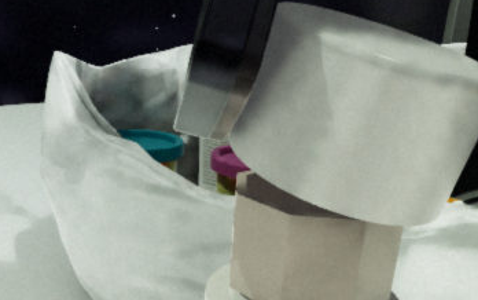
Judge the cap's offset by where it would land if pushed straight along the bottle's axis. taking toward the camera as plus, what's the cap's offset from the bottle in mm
+2.2 mm

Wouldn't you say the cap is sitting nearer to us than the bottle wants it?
Yes

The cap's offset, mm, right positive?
1.9 mm

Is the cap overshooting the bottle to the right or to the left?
right

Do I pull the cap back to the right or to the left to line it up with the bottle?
left

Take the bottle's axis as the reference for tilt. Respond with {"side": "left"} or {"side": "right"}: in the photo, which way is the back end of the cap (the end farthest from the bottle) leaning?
{"side": "right"}

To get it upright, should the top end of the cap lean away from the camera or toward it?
away
